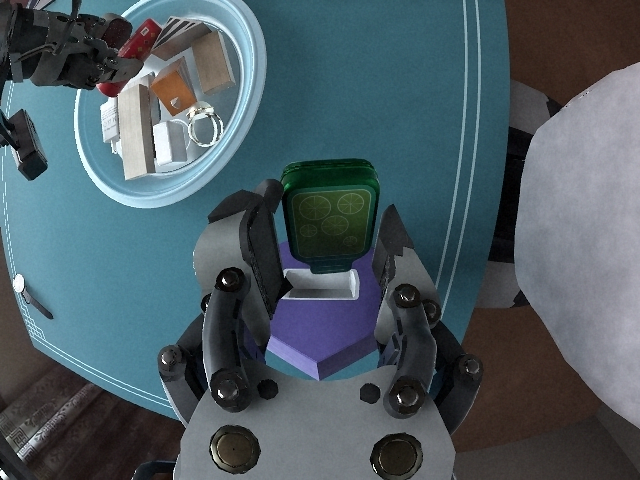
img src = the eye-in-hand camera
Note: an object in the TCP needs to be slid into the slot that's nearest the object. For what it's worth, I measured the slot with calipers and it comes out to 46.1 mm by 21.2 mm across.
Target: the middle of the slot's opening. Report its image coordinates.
[319, 283]
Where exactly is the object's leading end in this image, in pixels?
[329, 263]
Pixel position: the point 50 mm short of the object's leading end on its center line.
[329, 195]
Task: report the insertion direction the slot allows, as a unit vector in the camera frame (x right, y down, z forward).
[0.03, 0.67, 0.74]
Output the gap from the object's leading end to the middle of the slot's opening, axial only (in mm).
22 mm
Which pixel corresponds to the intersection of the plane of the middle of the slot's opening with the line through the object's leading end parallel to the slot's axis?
[329, 283]
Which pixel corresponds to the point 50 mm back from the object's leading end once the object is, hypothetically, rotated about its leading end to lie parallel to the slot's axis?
[328, 194]
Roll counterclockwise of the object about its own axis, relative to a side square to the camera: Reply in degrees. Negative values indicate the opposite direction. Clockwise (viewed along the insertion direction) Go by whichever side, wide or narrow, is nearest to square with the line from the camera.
6
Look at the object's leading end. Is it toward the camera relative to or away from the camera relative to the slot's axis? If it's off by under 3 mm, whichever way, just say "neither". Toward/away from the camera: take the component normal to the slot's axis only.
neither
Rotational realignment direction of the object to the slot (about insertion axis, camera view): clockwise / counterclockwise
clockwise
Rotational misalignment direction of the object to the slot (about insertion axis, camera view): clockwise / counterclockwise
counterclockwise
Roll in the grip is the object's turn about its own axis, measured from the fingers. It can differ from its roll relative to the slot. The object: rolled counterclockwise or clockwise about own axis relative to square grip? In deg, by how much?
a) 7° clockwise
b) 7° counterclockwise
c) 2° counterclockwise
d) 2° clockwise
b
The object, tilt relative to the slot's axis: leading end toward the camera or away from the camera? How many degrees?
0°
